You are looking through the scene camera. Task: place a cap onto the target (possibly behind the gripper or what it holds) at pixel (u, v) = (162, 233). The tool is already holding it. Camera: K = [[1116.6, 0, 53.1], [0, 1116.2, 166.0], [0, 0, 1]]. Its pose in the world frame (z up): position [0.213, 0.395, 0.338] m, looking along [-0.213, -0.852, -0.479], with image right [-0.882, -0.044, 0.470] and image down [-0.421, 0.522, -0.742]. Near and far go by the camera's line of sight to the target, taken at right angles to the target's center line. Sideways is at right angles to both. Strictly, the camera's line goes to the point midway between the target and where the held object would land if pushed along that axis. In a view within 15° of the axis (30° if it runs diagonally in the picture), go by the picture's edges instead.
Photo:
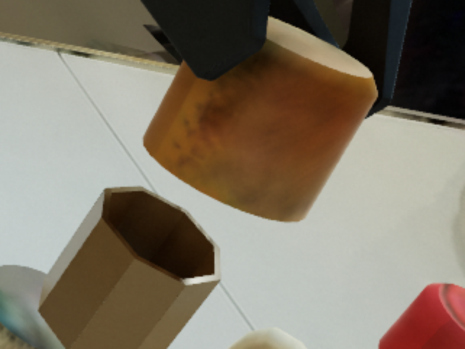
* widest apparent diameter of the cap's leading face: 182 px
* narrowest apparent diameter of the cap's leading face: 49 px

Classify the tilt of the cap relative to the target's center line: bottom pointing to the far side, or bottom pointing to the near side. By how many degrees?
7.7° to the near side

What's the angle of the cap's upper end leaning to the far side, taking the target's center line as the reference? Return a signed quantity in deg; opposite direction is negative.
7.7
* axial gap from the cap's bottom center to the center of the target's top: 16.9 mm
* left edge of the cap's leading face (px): [144, 134]

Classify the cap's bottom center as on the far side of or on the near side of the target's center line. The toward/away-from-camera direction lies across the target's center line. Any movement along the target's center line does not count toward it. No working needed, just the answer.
far side

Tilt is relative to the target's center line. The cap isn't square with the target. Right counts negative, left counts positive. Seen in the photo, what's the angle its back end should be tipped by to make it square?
-9.1°

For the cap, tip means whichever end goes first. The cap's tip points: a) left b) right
b

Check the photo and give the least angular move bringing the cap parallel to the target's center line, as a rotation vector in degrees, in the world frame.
[-11, -6, 0]
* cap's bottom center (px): [224, 174]
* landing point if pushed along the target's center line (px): [177, 238]
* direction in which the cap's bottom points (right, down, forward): [-0.38, 0.86, 0.33]

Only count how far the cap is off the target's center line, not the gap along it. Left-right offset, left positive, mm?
-3.0 mm

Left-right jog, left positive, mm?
3.0 mm

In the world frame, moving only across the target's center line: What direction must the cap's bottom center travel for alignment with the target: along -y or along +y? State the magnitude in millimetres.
0.7 mm +y

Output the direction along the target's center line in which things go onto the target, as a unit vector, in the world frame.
[0.00, 0.00, -1.00]
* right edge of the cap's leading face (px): [306, 216]
